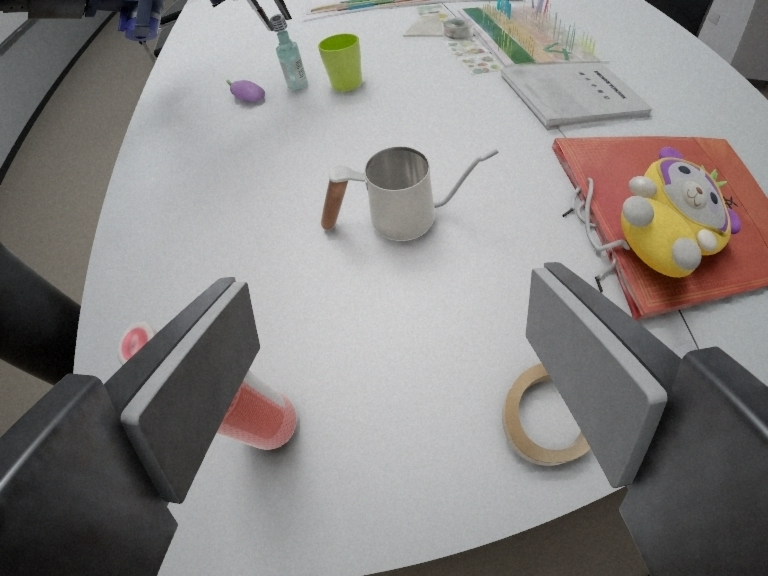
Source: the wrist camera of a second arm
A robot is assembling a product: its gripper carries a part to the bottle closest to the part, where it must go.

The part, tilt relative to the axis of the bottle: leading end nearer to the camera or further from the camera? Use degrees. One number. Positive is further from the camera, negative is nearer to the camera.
19

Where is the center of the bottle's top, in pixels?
(282, 32)

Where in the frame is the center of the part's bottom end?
(280, 27)

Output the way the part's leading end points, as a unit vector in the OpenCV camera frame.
[0.05, 0.18, 0.98]

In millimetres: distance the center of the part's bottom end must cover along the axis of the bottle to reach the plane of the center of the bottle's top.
12.0 mm

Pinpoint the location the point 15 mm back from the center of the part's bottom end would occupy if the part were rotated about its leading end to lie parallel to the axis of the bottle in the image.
(277, 20)

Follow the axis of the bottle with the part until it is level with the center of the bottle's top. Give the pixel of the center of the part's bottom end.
(281, 32)
